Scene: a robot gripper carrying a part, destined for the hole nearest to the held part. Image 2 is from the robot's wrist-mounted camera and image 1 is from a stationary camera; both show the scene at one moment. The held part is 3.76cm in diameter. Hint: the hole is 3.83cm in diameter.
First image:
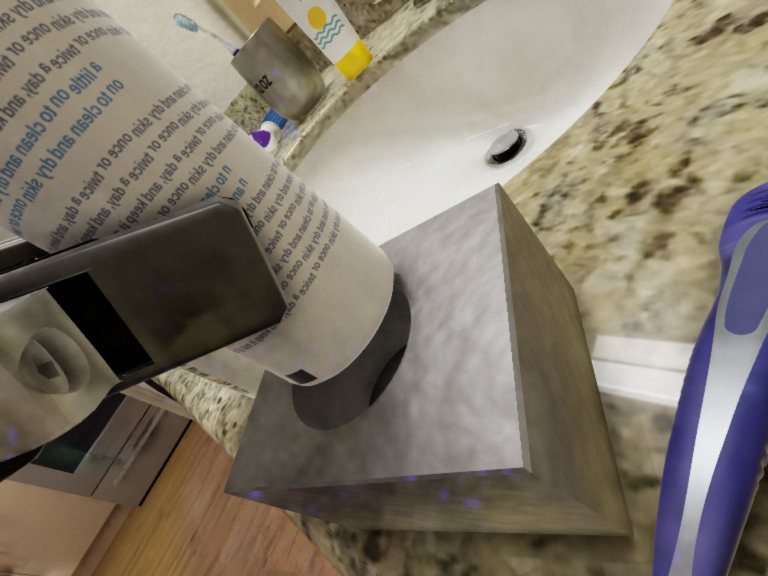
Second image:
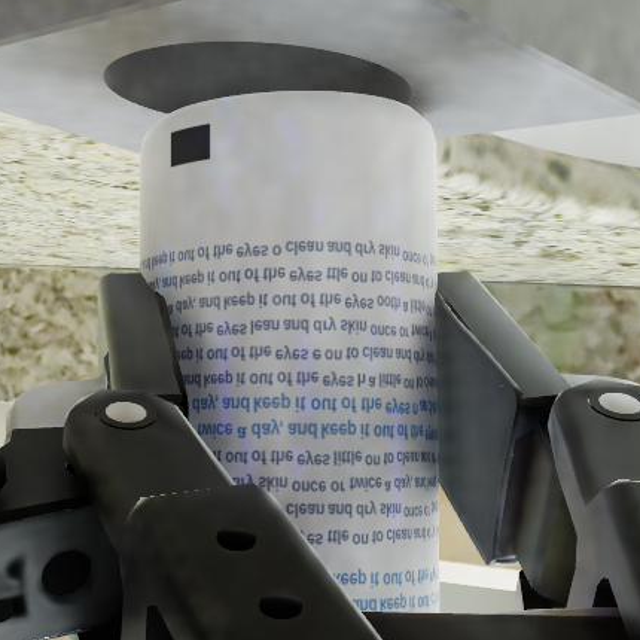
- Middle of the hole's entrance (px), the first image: (346, 348)
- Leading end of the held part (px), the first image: (344, 319)
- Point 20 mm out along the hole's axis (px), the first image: (279, 305)
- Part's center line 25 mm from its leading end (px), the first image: (257, 259)
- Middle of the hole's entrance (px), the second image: (254, 89)
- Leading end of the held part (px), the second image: (285, 122)
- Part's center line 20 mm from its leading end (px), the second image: (285, 276)
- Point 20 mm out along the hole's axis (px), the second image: (240, 246)
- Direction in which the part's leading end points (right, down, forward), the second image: [0.01, -1.00, 0.04]
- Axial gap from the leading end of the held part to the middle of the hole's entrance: 2.7 mm
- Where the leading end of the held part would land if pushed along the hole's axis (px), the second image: (287, 101)
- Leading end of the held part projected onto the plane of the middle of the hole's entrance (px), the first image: (351, 324)
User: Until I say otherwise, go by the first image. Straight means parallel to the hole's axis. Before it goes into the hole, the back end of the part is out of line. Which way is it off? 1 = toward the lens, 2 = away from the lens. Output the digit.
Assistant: 2
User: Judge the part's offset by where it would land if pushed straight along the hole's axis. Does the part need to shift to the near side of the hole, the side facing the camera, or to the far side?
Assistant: near
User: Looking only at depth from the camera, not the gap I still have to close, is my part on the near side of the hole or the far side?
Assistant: It's on the far side.
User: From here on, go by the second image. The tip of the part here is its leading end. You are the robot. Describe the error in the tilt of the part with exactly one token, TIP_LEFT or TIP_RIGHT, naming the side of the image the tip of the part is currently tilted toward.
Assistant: TIP_LEFT
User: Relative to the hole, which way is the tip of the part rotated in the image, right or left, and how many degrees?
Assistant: Left, 5.2 degrees
